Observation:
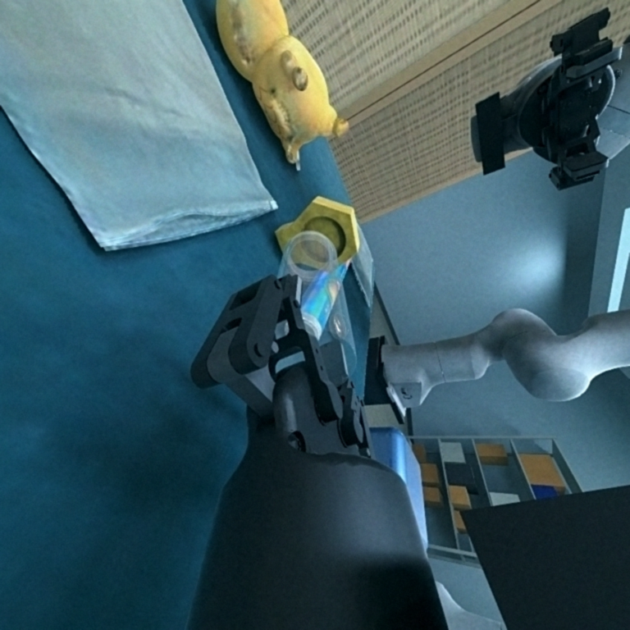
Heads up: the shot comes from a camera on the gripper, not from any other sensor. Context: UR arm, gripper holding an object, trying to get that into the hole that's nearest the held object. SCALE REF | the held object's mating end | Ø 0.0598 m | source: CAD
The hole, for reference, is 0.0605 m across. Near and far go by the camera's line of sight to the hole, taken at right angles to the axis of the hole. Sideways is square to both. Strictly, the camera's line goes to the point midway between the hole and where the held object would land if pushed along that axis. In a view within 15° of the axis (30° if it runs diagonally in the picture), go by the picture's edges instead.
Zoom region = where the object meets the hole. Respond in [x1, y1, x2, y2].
[210, 200, 420, 410]
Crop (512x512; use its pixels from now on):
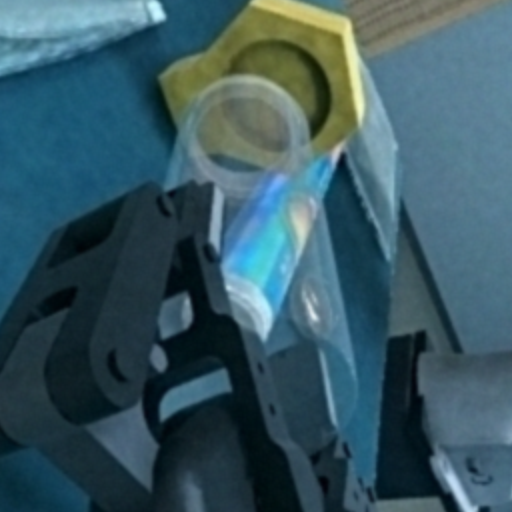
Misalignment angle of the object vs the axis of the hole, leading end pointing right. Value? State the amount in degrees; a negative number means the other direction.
-11.6
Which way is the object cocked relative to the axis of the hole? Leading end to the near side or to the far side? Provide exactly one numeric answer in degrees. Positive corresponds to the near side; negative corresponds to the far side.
-7.7
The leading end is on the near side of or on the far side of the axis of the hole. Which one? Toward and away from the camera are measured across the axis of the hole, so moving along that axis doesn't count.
Far side
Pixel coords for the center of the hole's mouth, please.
(274, 98)
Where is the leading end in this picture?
(244, 127)
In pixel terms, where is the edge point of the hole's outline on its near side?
(304, 49)
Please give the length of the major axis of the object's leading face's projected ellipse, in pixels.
107
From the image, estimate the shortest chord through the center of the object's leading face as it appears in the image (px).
102
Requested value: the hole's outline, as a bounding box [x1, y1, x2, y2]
[219, 39, 330, 151]
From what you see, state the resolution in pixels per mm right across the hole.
1.9
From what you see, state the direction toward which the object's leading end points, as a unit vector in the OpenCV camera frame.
[-0.01, -0.61, 0.79]
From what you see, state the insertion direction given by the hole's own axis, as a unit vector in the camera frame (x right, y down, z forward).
[0.23, -0.60, 0.76]
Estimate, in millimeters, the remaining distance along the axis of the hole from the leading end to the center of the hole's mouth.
Can't tell exactly from this far: about 0 to 26 mm. A closer look would help.
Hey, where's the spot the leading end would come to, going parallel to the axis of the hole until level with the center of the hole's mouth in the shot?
(247, 122)
